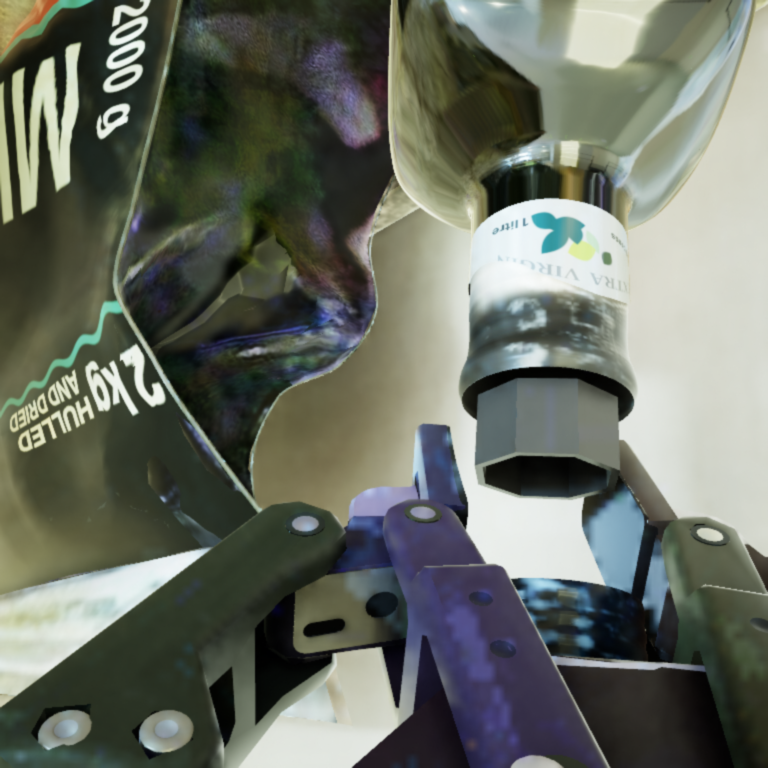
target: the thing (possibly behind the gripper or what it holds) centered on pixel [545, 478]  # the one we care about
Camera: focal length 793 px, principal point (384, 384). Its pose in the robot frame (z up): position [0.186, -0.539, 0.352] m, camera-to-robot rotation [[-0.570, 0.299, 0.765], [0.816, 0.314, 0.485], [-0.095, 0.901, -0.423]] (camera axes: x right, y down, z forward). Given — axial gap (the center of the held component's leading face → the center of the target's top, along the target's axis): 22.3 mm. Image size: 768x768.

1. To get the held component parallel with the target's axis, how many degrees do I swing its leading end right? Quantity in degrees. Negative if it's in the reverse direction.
1
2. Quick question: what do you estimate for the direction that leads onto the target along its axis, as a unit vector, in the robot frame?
[0.00, 0.00, -1.00]
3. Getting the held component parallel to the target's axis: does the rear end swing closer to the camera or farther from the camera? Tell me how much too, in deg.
Farther, 3°
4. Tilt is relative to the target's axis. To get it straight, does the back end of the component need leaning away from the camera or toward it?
Away from the camera
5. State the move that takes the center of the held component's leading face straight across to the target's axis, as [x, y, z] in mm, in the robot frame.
[-0.5, -0.7, 0.0]
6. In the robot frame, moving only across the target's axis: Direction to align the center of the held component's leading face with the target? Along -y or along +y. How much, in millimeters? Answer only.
-y, 0.7 mm
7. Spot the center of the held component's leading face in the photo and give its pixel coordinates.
(545, 604)
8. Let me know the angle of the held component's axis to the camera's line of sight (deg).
76°
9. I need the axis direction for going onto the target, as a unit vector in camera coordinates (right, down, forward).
[0.10, -0.90, 0.42]
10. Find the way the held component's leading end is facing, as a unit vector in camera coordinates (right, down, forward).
[0.09, -0.87, 0.48]
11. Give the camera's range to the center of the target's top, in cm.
14.8 cm
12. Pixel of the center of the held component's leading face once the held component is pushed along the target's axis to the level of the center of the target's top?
(546, 479)
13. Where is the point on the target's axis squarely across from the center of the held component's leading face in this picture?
(544, 602)
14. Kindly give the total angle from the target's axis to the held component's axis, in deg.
4°
